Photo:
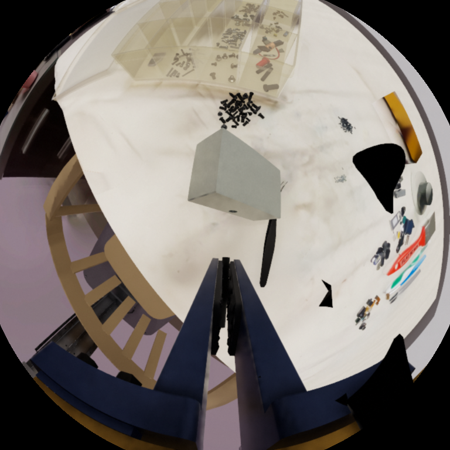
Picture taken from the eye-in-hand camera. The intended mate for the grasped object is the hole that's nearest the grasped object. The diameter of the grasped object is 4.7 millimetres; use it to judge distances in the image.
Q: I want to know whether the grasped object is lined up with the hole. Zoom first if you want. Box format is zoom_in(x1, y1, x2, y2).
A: zoom_in(140, 170, 290, 320)
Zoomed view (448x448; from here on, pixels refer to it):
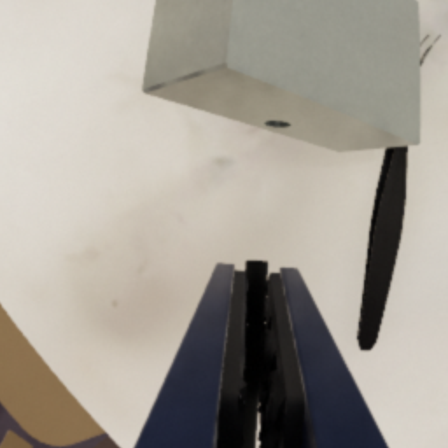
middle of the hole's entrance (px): (277, 124)
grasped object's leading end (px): (257, 261)
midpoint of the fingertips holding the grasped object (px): (252, 328)
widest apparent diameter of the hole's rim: 26 px
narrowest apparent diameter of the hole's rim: 6 px
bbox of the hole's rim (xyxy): [264, 120, 290, 127]
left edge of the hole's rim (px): (264, 123)
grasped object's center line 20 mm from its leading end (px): (250, 355)
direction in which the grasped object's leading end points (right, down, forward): [0.07, -0.97, 0.25]
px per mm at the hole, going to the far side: 1.1
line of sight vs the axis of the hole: 76°
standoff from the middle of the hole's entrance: 29.6 mm
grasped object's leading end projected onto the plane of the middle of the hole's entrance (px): (268, 123)
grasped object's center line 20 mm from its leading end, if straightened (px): (249, 354)
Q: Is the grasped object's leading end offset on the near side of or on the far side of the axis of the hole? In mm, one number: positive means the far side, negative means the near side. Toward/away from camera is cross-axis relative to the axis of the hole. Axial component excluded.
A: -0.3
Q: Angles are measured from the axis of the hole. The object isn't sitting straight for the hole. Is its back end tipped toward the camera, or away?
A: Toward
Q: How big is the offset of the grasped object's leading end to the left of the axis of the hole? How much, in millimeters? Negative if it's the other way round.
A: 2.1
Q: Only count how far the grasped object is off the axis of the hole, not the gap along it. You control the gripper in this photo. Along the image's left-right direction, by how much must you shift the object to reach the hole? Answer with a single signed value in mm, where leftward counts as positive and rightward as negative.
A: -2.1 mm
